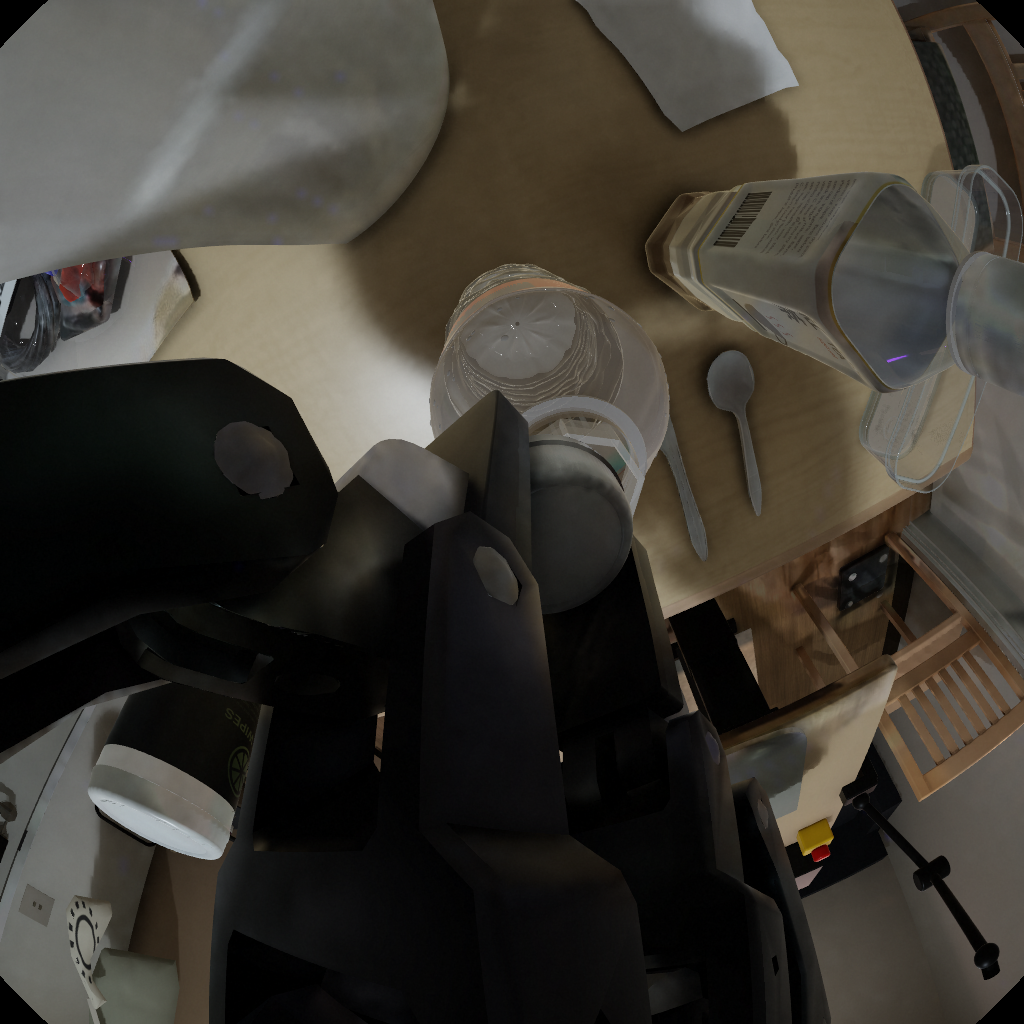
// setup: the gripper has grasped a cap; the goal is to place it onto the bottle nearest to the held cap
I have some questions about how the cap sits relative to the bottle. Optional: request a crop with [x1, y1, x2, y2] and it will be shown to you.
[370, 360, 700, 690]
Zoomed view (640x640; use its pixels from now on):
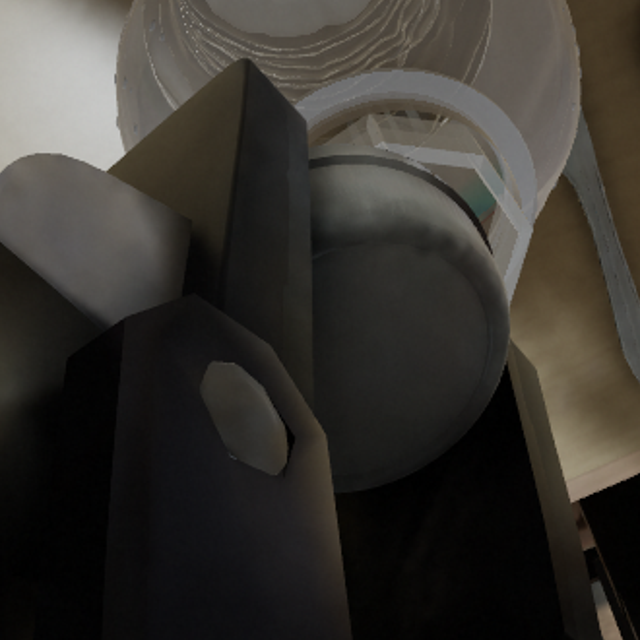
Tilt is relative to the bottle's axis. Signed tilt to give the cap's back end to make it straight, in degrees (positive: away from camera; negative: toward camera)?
+4°
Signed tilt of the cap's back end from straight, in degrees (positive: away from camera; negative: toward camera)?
-4°
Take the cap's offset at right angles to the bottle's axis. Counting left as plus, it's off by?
8 mm
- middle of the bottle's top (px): (406, 260)
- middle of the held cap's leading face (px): (326, 304)
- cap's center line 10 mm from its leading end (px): (357, 359)
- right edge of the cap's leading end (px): (480, 248)
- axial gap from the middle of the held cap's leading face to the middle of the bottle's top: 5 mm
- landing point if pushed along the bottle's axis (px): (320, 275)
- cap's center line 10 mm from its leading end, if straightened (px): (338, 372)
